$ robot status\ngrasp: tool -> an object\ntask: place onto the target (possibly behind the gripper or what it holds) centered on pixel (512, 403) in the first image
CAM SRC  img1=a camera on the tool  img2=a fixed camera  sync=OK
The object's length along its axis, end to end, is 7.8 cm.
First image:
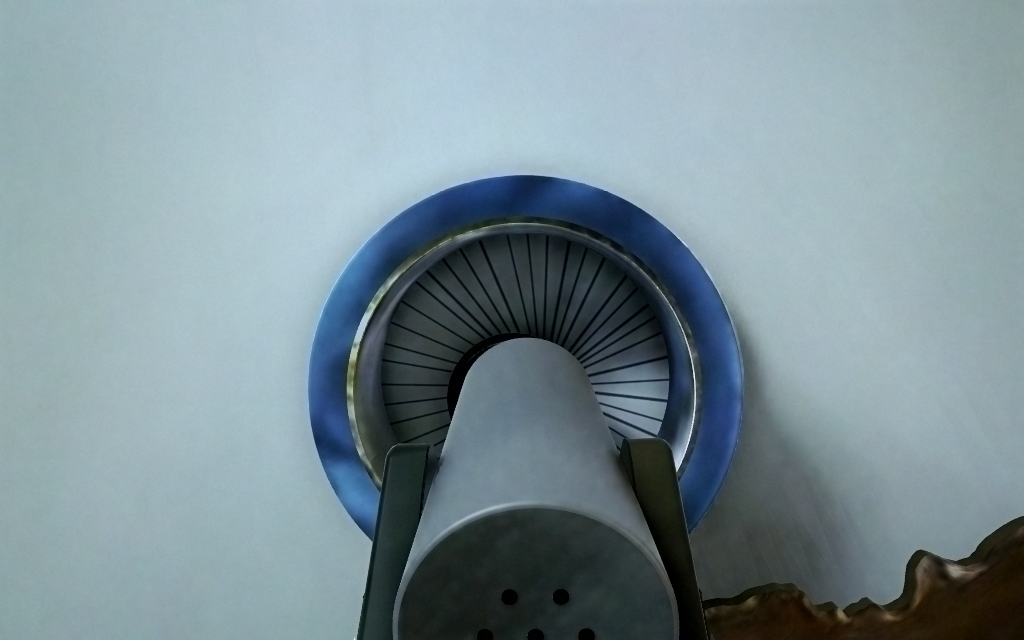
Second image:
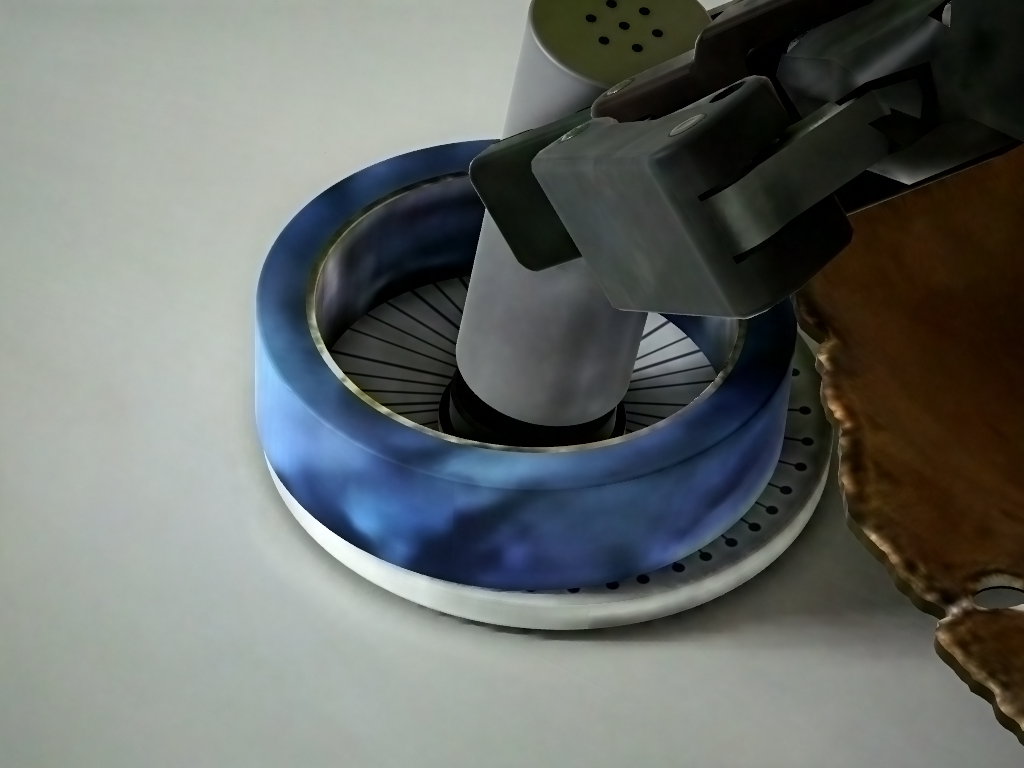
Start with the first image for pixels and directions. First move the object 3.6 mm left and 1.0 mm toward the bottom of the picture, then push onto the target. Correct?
No. Tilt the object's rear end 8 degrees toward the top of the picture, pivoting on its leading end. Then make that move, and guide it straight on.
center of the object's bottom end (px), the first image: (526, 402)
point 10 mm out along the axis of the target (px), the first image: (510, 412)
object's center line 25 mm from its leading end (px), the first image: (528, 443)
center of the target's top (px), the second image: (534, 387)
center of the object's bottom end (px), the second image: (543, 361)
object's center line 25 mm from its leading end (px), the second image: (567, 260)
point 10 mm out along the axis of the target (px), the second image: (537, 344)
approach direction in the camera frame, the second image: [-0.05, 0.75, 0.66]
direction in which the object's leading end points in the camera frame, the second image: [-0.16, 0.69, 0.71]
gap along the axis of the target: 3.2 mm
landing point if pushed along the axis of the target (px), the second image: (542, 374)
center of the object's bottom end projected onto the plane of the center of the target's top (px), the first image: (527, 399)
